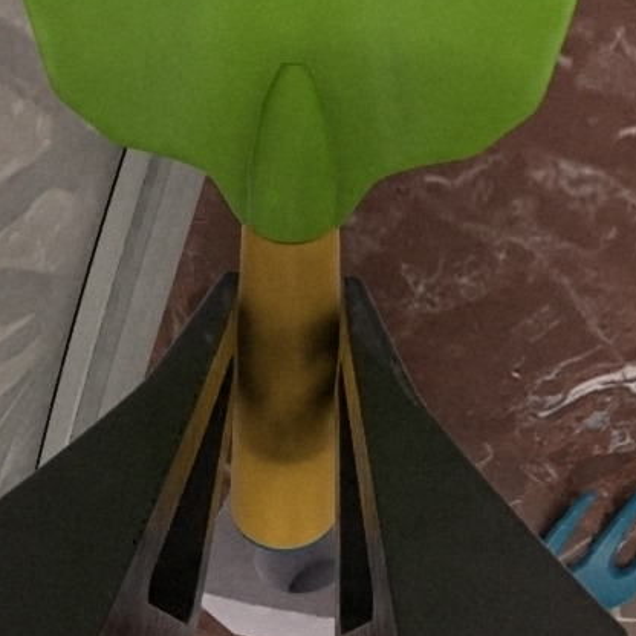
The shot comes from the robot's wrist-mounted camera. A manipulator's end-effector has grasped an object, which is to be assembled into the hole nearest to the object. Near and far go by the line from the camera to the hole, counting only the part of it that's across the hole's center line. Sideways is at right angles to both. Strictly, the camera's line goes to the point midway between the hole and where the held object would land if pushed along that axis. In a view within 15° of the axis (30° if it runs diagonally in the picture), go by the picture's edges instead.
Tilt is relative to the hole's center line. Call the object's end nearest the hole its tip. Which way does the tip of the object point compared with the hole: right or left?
Left
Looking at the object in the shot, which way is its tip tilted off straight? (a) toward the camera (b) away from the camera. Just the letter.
b
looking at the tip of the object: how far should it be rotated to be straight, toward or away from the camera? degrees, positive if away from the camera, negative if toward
-10°
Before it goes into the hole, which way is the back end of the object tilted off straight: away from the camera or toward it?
The back end is tilted 10° toward the camera.
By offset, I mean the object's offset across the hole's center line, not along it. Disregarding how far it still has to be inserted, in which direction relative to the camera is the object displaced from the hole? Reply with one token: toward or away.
away
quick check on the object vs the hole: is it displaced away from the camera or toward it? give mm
away from the camera, 3 mm
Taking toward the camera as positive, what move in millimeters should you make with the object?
3 mm
